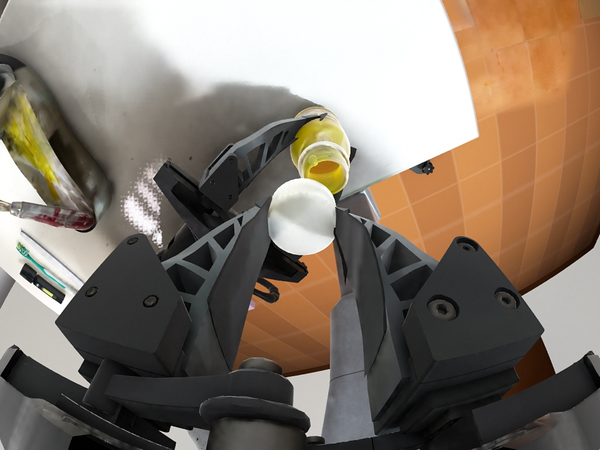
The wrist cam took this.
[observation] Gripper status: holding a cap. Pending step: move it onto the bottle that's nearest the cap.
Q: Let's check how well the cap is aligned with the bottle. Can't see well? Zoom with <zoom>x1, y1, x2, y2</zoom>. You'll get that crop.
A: <zoom>240, 100, 410, 270</zoom>
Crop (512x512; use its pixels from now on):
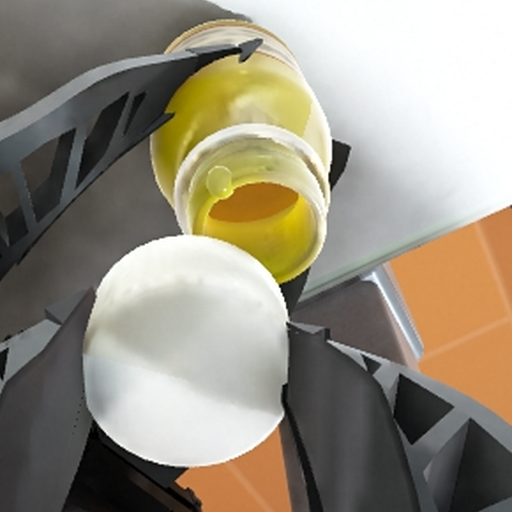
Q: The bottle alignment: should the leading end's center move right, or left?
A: Right
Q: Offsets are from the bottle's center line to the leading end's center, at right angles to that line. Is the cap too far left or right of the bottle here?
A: left
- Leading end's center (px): (188, 328)
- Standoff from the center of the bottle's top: 29.6 mm
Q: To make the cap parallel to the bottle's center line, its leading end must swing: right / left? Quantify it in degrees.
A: Left, 1°
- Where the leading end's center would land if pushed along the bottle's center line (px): (182, 232)
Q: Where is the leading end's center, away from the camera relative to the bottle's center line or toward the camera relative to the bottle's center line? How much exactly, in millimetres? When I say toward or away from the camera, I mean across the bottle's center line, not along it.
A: Toward, 2.1 mm
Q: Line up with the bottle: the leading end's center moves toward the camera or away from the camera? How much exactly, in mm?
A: Away, 2.1 mm
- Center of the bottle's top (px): (257, 232)
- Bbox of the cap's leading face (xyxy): [90, 234, 287, 413]
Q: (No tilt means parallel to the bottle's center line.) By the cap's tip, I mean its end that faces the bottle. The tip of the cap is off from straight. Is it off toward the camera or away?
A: away
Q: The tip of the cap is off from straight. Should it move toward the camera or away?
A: toward
